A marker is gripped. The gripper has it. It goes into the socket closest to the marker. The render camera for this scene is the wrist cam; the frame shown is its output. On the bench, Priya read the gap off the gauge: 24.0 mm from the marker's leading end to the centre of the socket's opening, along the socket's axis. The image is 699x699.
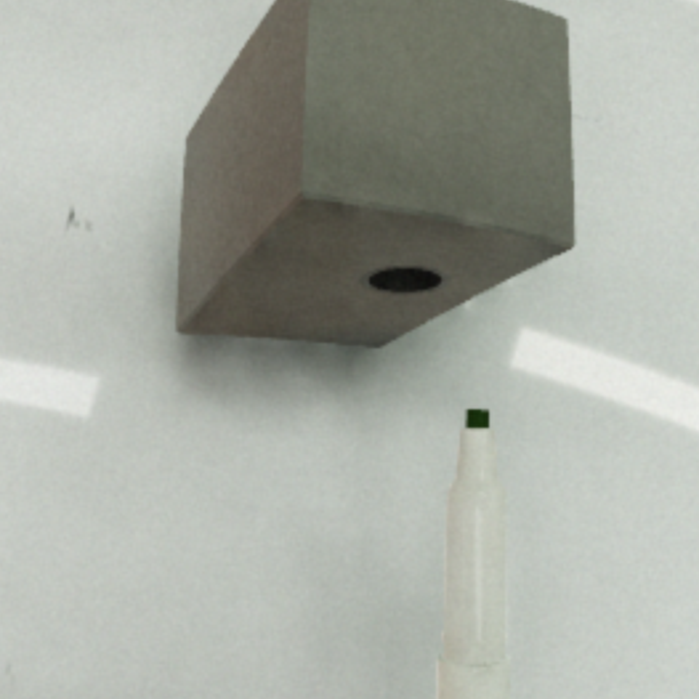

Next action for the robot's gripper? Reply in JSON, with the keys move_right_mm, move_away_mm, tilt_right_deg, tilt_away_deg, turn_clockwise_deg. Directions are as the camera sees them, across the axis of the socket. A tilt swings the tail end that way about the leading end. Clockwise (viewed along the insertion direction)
{"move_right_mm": -9.7, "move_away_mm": 17.5, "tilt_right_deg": 1, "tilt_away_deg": -11, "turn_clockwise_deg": 0}
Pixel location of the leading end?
(477, 409)
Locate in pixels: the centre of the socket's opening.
(405, 280)
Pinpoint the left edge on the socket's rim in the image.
(368, 281)
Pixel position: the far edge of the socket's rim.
(406, 291)
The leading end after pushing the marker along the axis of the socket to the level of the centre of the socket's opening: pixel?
(476, 237)
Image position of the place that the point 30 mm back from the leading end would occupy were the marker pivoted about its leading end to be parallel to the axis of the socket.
(478, 642)
